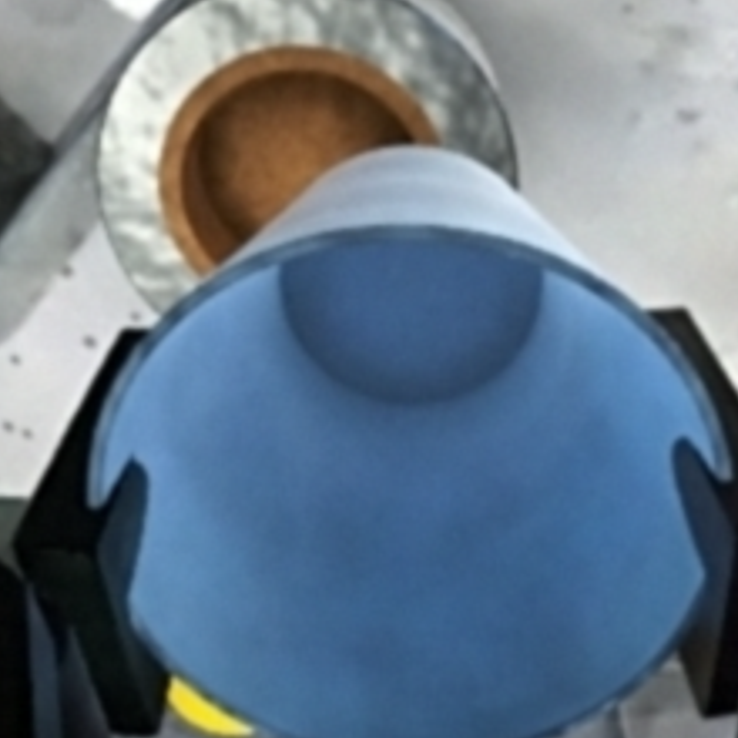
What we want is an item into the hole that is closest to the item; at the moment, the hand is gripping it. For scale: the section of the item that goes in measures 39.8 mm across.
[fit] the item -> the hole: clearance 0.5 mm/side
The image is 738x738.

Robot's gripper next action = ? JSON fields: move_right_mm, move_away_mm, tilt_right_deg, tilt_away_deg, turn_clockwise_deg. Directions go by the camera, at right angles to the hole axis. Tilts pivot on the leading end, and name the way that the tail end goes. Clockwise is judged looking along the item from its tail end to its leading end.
{"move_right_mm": -18.5, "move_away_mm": -0.2, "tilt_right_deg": 1, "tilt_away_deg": 8, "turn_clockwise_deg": 0}
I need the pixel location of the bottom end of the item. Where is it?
[410, 279]
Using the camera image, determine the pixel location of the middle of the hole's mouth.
[301, 192]
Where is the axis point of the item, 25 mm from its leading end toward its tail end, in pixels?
[410, 343]
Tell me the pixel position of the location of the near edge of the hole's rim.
[323, 71]
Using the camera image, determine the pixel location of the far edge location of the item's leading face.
[385, 402]
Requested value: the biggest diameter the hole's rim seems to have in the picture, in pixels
248
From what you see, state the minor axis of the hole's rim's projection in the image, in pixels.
231
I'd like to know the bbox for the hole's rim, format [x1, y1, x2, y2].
[180, 69, 425, 304]
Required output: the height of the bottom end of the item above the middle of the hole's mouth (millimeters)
25.2
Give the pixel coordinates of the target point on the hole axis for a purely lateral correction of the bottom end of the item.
[279, 252]
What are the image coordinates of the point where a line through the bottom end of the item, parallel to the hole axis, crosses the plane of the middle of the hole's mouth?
[412, 215]
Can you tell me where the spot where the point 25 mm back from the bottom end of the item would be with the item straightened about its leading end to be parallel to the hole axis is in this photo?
[408, 370]
